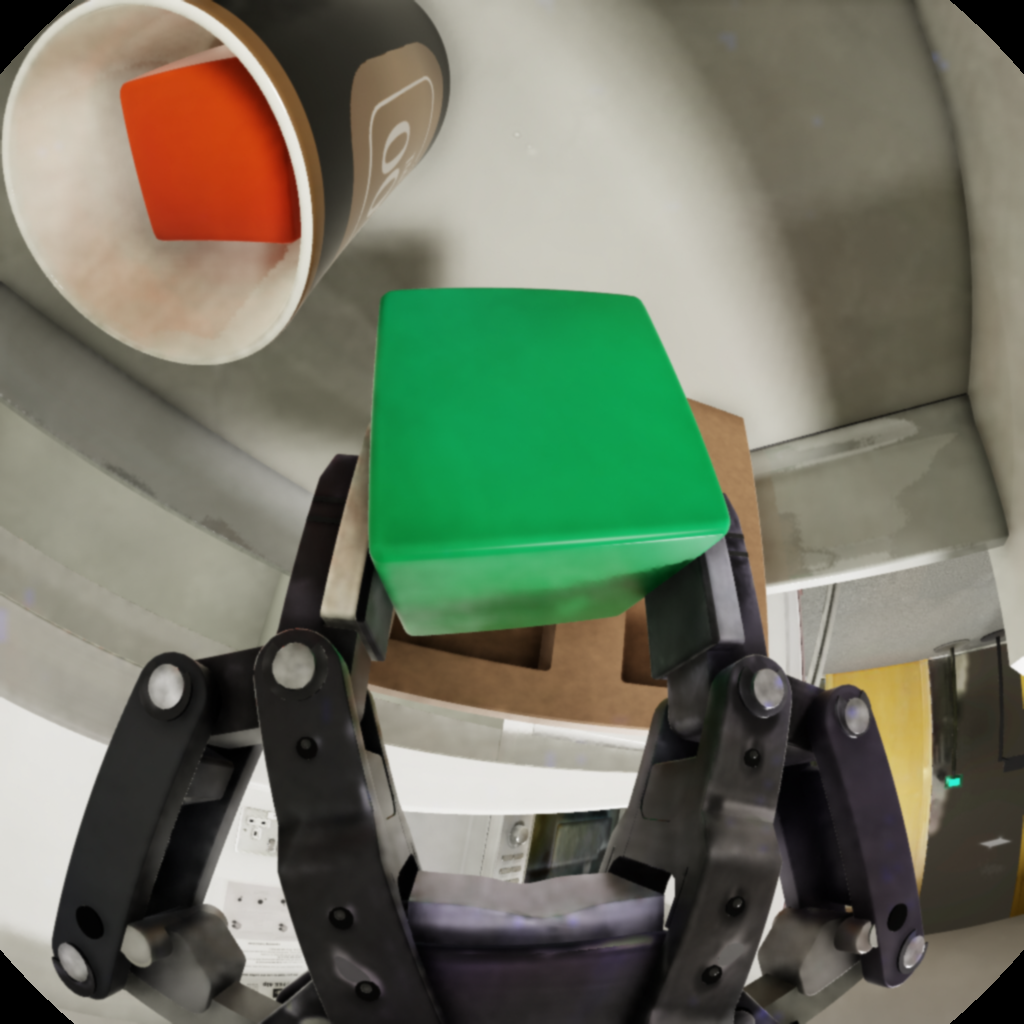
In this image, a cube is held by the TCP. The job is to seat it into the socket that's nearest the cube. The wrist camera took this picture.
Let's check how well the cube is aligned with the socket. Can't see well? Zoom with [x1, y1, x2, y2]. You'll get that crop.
[270, 280, 760, 770]
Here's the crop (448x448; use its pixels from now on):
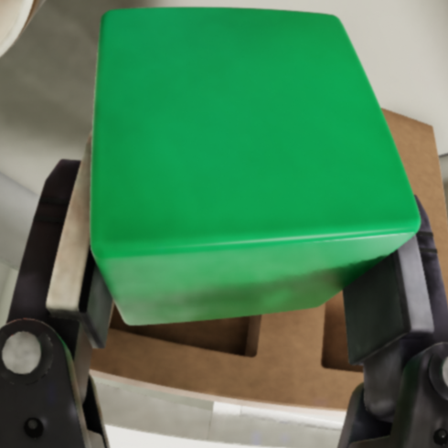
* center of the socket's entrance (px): (193, 270)
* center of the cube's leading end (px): (213, 225)
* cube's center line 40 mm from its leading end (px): (237, 132)
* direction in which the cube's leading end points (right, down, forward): [-0.12, 0.44, 0.89]
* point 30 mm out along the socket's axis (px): (207, 234)
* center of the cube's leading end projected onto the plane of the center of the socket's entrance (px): (195, 271)

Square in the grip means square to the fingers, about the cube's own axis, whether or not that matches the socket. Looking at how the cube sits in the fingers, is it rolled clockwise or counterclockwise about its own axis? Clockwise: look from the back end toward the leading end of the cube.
counterclockwise

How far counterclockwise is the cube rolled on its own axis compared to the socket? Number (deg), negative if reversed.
+16

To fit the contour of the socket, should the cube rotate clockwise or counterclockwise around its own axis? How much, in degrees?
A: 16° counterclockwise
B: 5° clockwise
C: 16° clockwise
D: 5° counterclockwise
C

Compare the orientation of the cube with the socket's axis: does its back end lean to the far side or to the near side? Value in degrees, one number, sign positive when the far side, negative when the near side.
-3

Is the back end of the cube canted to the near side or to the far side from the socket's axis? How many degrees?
near side, 3°

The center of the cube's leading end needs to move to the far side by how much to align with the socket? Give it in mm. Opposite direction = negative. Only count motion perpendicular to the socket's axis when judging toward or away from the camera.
+0.1
